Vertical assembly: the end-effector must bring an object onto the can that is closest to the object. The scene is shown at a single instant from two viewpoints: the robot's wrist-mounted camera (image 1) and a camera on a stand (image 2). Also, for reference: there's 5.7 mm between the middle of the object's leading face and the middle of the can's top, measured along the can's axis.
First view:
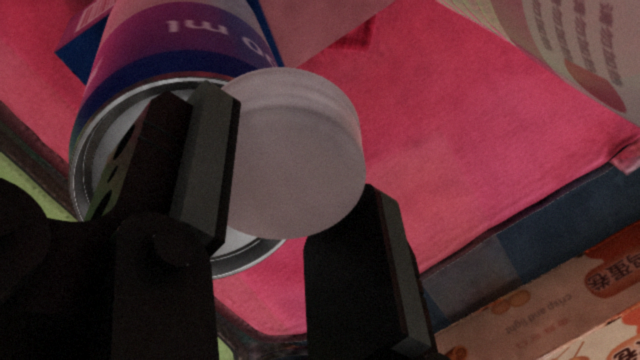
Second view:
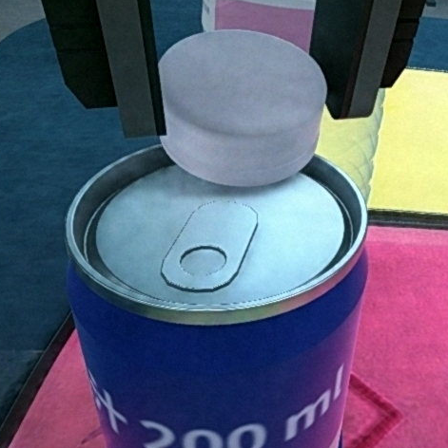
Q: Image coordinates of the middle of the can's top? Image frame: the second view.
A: (227, 214)

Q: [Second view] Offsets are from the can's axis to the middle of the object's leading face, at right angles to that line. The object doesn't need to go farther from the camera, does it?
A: No, it doesn't.

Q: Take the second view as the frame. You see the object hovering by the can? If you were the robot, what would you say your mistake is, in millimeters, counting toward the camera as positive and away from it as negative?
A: -22 mm

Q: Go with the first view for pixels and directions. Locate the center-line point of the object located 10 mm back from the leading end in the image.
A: (281, 167)

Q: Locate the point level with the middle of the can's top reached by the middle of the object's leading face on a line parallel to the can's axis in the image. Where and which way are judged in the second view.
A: (241, 153)

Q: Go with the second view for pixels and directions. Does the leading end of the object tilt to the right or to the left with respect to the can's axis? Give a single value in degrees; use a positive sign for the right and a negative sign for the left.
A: -2

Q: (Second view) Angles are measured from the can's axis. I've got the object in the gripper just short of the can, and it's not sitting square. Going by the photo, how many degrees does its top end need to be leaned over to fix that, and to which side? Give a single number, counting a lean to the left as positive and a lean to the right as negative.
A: 2°

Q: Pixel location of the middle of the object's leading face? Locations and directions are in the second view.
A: (241, 130)

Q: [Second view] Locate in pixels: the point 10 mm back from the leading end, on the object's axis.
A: (243, 92)

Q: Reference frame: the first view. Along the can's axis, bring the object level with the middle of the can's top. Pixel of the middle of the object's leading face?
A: (276, 123)

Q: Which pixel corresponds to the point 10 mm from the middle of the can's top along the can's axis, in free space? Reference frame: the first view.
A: (197, 207)

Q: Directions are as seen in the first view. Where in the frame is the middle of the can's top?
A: (195, 183)

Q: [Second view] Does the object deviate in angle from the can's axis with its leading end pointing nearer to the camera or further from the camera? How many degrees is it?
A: further, 14 degrees

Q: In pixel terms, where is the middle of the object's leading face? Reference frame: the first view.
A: (281, 135)

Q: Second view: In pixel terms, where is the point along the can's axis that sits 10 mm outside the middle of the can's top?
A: (226, 167)

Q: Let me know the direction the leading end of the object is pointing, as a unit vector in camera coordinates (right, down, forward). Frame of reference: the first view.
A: [-0.05, -0.66, 0.75]

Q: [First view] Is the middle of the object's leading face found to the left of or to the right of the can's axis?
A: right

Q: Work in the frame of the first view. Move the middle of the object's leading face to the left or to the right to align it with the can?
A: left

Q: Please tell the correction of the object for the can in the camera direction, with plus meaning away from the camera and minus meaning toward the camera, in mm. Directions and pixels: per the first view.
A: +10 mm

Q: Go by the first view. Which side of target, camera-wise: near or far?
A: Near.
